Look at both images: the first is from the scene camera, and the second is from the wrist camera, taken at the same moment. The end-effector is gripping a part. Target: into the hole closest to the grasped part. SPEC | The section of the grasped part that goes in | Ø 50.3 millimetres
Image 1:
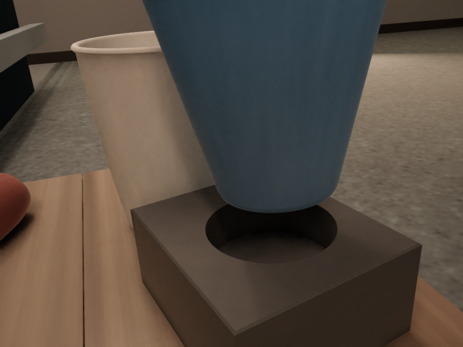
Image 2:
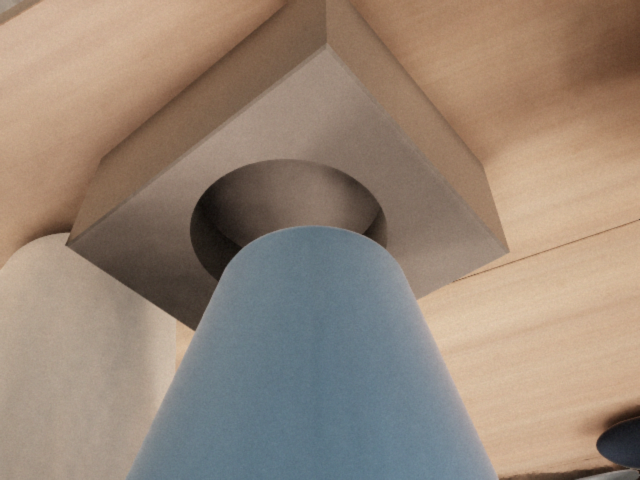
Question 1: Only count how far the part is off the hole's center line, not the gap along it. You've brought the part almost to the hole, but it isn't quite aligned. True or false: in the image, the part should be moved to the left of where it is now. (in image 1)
True
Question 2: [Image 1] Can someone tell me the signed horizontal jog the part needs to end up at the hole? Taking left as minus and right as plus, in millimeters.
-2.7 mm
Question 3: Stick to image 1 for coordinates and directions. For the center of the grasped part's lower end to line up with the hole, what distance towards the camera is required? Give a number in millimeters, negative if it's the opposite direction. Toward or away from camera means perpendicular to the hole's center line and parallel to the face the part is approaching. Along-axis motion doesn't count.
-6.6
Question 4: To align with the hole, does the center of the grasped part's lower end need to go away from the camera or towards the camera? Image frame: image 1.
away
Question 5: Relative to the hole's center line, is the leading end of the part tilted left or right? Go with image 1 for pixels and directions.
right
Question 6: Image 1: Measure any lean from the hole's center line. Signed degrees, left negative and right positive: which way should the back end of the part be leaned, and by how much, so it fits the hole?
+2.8°
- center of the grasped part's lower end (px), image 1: (277, 187)
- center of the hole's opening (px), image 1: (270, 224)
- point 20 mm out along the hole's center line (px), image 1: (269, 178)
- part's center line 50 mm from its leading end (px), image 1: (267, 42)
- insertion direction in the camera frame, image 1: [0.05, 0.92, 0.40]
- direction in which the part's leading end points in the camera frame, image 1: [0.10, 0.91, 0.39]
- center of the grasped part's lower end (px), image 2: (313, 285)
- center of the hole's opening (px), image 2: (289, 239)
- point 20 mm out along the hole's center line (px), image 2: (286, 297)
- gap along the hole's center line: 19.3 mm
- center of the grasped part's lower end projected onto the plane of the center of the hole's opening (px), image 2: (314, 230)
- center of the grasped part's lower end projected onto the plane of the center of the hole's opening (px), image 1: (277, 233)
